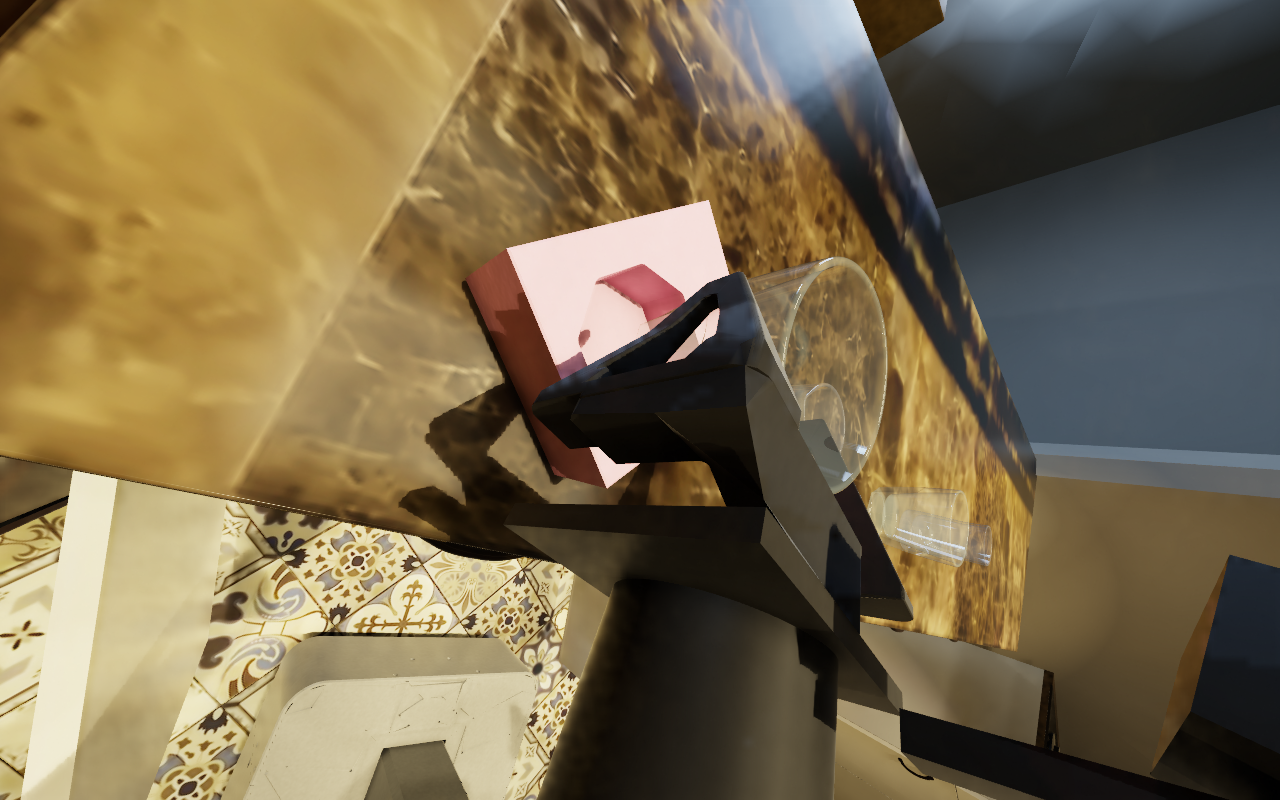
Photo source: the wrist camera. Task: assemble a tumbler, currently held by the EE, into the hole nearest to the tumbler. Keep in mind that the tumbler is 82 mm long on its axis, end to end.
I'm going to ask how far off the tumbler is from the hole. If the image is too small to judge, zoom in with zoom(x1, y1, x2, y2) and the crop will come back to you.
zoom(500, 170, 930, 600)
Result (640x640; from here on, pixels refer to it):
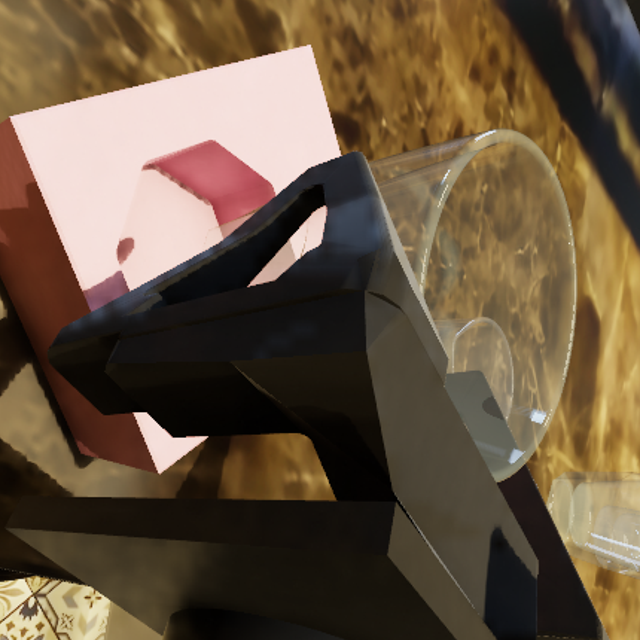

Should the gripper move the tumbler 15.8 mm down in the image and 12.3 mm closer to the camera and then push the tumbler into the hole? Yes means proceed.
No. That move goes the wrong way. Tilt the tumbler's tail end 4.3° up in the image, pivoting on its leading end. Shift the tumbler 15.8 mm up in the image and 12.3 mm closer to the camera. Then guide it straight in.

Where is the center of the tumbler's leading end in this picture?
[256, 303]

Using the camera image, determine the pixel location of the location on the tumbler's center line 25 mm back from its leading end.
[316, 305]

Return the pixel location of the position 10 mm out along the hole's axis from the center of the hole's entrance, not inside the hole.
[239, 255]

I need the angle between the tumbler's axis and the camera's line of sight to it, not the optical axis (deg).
45.2

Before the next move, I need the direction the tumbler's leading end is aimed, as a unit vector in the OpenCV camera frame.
[-0.65, -0.07, 0.76]

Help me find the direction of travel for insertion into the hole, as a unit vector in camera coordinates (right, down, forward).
[-0.65, 0.01, 0.76]

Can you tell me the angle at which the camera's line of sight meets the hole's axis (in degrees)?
42.2

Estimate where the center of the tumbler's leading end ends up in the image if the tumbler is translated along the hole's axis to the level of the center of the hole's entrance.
[251, 304]

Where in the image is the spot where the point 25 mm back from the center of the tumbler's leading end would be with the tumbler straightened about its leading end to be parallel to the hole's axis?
[316, 298]
